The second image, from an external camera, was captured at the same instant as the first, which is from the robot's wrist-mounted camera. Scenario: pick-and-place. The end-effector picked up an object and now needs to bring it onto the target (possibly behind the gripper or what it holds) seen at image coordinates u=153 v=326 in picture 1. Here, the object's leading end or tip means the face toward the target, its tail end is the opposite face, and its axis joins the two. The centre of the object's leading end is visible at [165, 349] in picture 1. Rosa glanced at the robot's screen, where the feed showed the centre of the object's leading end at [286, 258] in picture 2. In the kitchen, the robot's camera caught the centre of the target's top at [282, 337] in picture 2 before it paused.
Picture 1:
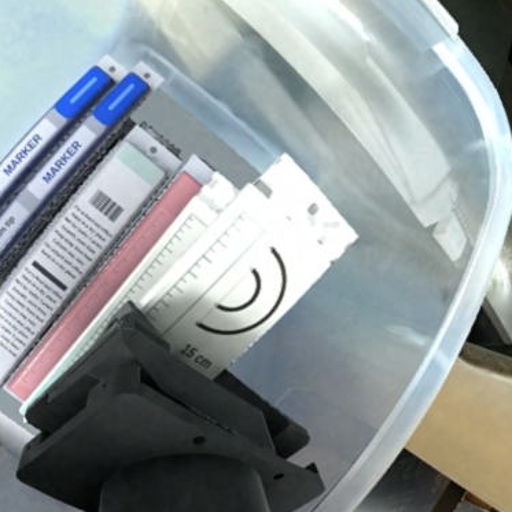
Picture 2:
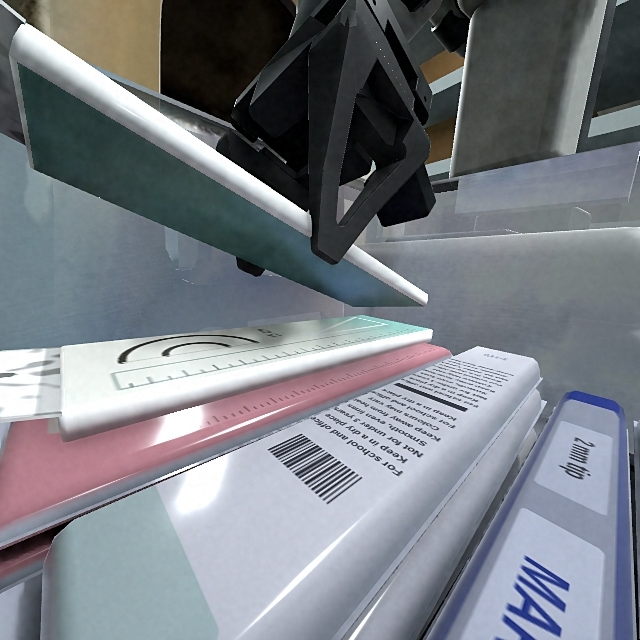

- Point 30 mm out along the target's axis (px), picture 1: [160, 336]
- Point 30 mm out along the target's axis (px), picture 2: [284, 279]
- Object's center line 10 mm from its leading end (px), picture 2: [290, 240]
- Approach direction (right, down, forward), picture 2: [-0.06, 0.98, 0.18]
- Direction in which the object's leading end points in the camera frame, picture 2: [-0.19, 0.97, -0.14]
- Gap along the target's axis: 40.8 mm
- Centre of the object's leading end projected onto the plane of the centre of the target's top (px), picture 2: [283, 335]
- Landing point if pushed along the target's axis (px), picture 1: [154, 333]
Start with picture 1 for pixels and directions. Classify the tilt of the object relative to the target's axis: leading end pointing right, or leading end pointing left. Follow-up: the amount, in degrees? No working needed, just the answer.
5° right
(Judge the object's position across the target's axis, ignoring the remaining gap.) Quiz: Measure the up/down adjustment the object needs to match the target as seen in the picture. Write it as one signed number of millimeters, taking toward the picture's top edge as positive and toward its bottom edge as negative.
+5.1 mm
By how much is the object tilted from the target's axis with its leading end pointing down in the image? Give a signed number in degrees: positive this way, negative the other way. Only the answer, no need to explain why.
-19
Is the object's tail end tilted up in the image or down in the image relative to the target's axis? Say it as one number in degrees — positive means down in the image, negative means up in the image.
19
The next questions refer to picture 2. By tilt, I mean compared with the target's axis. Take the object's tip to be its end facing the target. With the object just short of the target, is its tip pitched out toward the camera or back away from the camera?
Out toward the camera
